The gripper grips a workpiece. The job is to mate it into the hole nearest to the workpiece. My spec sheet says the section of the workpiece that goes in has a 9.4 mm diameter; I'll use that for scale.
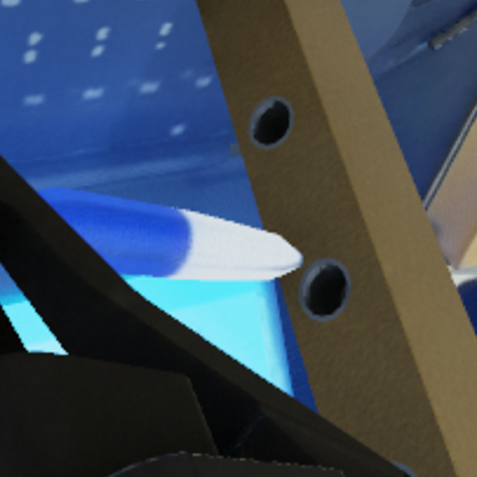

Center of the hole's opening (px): (324, 289)
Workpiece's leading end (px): (296, 260)
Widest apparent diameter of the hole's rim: 54 px
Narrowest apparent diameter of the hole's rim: 42 px
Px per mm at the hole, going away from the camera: 4.1
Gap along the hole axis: 16.0 mm
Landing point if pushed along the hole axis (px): (338, 275)

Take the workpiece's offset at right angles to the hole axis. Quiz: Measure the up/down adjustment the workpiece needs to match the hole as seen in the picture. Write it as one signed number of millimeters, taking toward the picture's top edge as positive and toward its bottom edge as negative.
-3.5 mm

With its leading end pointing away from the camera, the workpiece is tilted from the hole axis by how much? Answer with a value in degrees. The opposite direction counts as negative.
-4.5

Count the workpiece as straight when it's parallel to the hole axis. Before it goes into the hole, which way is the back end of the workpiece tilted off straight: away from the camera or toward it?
The back end is tilted 4.5° away from the camera.

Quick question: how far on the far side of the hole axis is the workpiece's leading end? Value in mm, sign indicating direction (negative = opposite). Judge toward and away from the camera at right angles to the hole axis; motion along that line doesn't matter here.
-2.1

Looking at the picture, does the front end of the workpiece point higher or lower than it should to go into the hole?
higher

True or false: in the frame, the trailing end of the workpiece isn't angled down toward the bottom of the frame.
False
